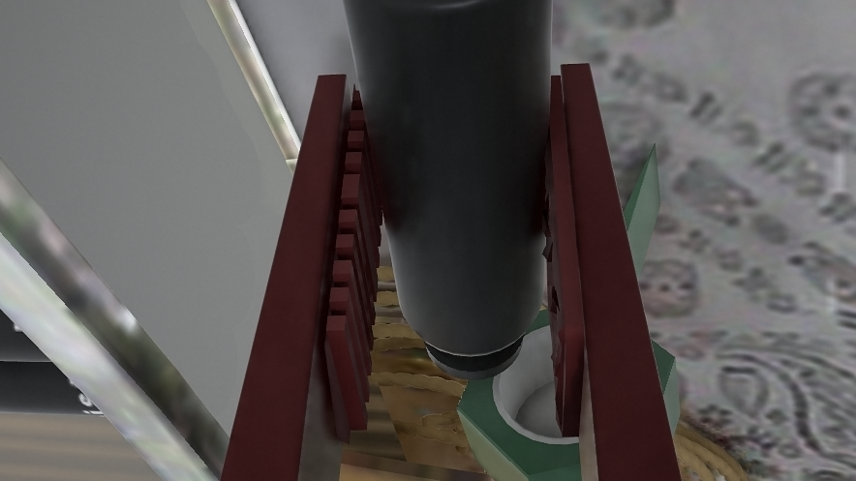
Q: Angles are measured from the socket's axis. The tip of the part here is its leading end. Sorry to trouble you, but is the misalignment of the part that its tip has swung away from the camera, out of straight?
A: Yes

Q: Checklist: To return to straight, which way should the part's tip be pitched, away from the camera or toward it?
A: The tip should be pitched 9° toward the camera.

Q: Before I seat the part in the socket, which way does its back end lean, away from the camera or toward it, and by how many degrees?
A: Toward the camera, by 9 degrees.

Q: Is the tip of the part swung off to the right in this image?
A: No.

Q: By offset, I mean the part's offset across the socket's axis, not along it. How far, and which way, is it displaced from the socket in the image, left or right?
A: 13.4 mm left

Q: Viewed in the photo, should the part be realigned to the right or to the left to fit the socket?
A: Right
